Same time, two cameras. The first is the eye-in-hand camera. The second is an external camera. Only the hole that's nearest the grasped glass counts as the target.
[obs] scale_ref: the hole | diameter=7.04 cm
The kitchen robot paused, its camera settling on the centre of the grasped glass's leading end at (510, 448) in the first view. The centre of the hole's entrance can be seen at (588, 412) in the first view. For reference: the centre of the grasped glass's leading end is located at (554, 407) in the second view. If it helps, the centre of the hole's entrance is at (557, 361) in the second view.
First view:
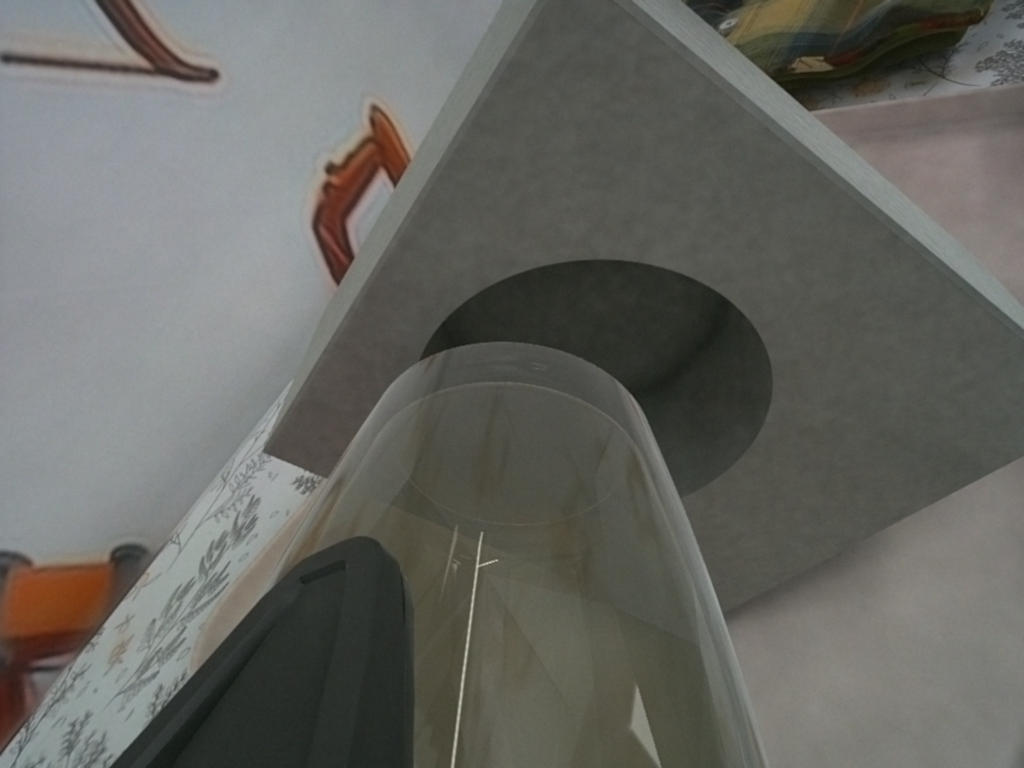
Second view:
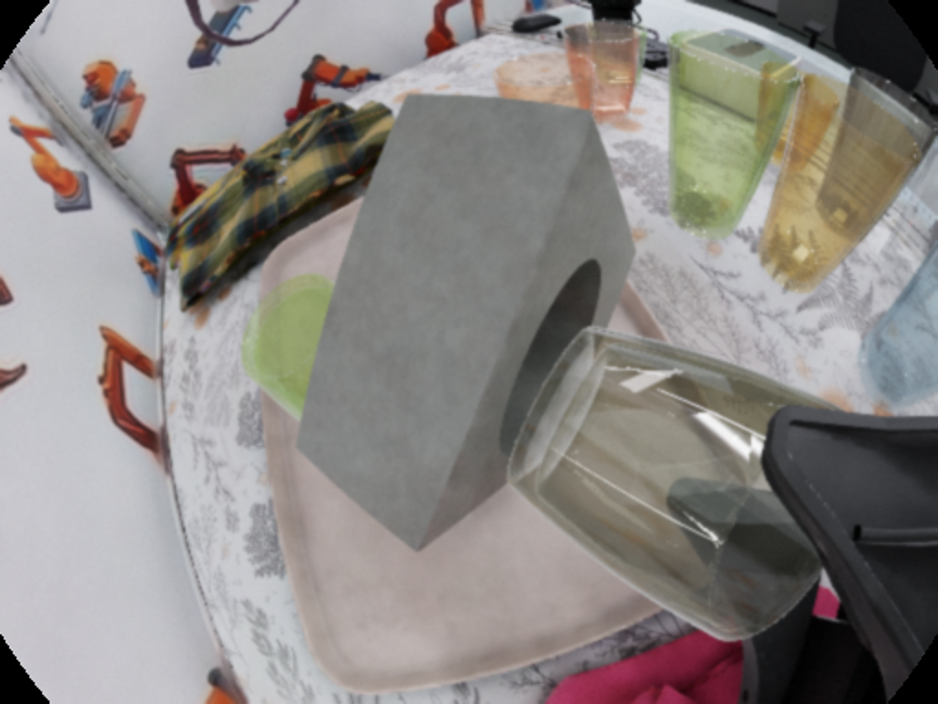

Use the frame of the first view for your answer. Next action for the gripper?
Move the grasped glass 15 mm to the right and 3 mm nearer to the camera. Then push it straight in.
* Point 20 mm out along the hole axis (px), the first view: (593, 491)
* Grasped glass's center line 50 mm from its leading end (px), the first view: (486, 714)
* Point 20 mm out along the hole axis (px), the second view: (612, 387)
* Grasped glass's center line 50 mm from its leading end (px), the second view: (701, 481)
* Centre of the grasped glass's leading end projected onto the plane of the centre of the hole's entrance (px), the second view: (533, 397)
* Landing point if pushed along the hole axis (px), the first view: (512, 421)
